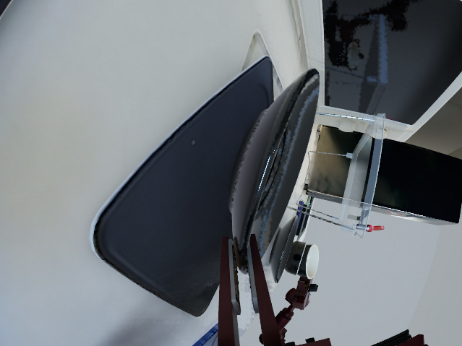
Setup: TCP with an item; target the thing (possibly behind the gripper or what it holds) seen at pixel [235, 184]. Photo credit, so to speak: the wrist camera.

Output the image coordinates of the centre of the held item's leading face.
(255, 163)

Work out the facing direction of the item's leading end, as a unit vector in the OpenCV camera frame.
[-0.91, -0.32, 0.25]

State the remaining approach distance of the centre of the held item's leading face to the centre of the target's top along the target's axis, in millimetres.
11.2 mm

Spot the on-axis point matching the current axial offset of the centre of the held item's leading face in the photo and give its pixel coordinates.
(248, 188)

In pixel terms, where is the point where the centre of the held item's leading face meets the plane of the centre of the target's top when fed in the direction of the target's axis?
(241, 160)

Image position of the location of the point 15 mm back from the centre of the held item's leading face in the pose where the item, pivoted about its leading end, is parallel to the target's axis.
(274, 167)

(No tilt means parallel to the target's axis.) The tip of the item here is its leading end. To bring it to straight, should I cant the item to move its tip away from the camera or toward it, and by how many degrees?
Tip away from the camera, 3°

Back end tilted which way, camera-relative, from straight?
Away from the camera.

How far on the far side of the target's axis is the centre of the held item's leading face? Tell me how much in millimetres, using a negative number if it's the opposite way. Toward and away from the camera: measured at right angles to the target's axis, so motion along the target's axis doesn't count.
1.6

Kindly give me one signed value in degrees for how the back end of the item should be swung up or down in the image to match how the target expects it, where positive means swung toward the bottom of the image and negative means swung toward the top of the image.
-6°

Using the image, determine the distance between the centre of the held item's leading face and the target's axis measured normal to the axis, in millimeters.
19.6
